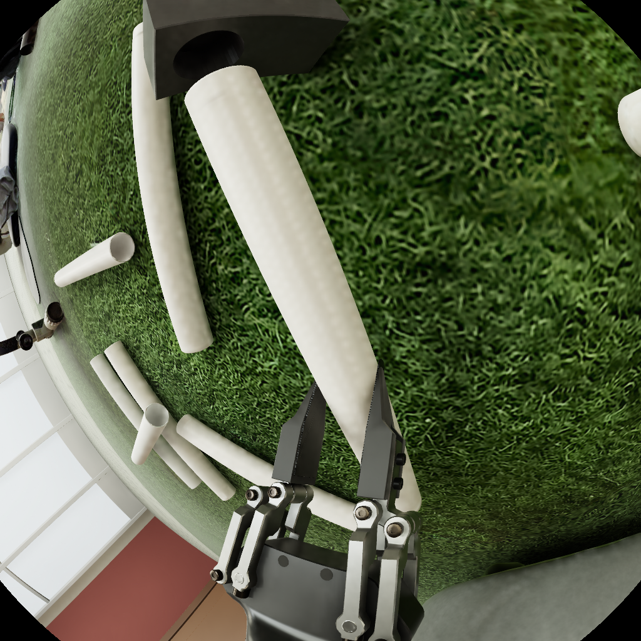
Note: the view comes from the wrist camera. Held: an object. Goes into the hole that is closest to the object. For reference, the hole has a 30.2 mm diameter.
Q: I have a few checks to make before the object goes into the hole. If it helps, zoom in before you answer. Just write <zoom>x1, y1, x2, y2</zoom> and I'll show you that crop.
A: <zoom>50, 0, 420, 370</zoom>
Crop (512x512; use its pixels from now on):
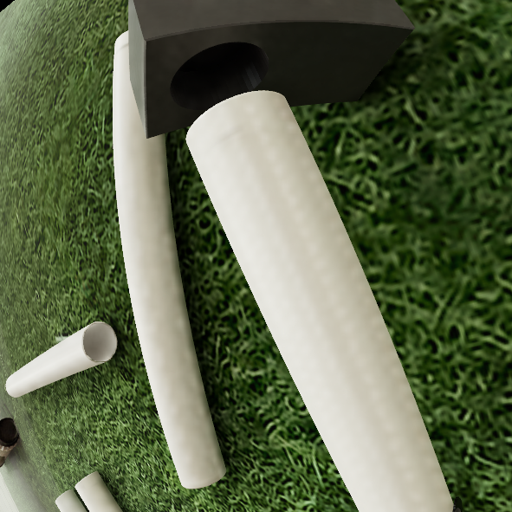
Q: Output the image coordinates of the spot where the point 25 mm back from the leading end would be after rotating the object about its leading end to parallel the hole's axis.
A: [264, 188]
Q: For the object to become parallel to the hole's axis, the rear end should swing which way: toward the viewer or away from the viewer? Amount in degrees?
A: toward, 8°
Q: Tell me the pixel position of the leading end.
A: [236, 121]
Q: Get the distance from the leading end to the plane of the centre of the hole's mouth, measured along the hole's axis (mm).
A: 20 mm
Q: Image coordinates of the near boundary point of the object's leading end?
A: [226, 98]
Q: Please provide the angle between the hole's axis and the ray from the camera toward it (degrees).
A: 48°
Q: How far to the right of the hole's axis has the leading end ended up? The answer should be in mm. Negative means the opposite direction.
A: 0
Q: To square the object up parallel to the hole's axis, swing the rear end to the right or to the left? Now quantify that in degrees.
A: left, 1°
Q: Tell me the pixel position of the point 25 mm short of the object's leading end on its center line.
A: [267, 191]
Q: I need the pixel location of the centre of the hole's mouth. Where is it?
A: [220, 77]
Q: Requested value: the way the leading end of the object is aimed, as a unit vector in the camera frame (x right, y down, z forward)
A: [-0.37, -0.84, -0.40]
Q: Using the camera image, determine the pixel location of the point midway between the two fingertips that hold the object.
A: [418, 504]
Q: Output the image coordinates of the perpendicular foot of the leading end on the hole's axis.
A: [238, 121]
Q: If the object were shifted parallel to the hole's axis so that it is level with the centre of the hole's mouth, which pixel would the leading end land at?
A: [218, 77]
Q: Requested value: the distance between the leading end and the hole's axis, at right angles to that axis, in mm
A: 1 mm
